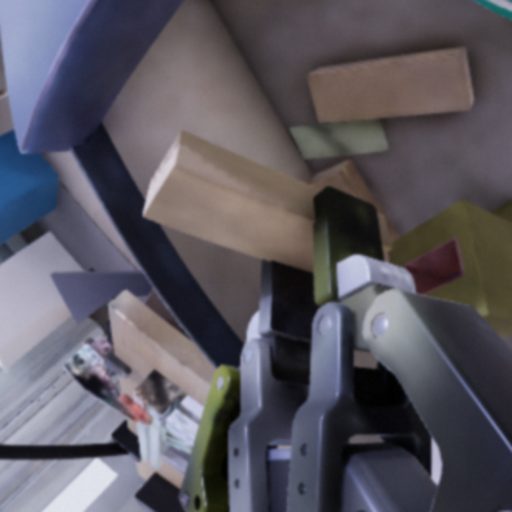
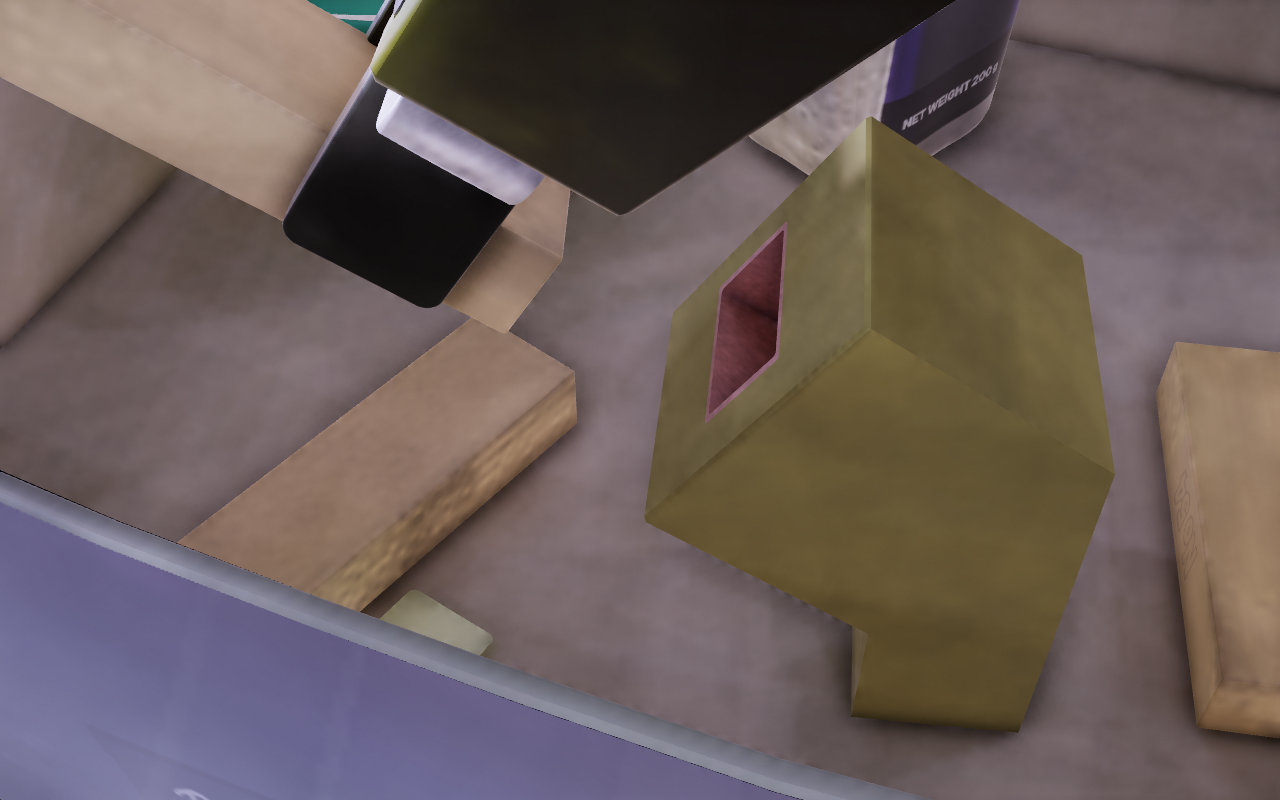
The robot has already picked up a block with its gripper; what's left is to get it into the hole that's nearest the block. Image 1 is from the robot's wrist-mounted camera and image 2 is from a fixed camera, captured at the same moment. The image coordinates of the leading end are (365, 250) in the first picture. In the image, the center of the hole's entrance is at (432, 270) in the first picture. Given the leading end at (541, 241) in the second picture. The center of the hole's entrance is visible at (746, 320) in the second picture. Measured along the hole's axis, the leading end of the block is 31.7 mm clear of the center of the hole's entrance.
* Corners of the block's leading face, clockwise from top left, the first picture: (340, 251), (384, 214), (393, 248), (345, 284)
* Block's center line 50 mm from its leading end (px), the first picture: (238, 205)
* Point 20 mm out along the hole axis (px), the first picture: (397, 259)
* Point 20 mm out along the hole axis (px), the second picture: (629, 252)
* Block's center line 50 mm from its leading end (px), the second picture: (185, 49)
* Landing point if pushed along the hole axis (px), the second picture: (734, 350)
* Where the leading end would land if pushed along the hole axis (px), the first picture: (423, 268)
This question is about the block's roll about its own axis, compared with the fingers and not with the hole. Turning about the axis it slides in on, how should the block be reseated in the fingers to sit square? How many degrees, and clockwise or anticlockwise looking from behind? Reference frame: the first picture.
6 degrees clockwise
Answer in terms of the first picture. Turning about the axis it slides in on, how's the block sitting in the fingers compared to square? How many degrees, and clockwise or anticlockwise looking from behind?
6 degrees anticlockwise
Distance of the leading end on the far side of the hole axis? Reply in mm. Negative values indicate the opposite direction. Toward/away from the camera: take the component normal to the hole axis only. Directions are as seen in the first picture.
+4.9
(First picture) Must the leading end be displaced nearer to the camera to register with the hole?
Yes
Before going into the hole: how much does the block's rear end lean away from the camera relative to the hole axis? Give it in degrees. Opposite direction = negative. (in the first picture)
+1
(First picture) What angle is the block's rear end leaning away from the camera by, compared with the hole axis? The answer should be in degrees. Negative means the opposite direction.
+1
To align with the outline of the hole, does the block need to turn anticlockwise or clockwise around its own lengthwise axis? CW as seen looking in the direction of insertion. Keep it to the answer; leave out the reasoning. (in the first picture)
Clockwise
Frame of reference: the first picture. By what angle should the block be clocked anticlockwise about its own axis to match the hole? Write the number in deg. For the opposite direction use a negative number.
-8
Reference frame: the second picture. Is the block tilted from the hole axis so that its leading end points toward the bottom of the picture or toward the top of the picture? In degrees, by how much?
Up, 1°
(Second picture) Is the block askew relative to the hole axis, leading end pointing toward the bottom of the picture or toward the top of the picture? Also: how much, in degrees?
Up, 1°
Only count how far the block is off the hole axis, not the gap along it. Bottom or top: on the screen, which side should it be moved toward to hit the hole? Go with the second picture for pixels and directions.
top
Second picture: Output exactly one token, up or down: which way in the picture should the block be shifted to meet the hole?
up
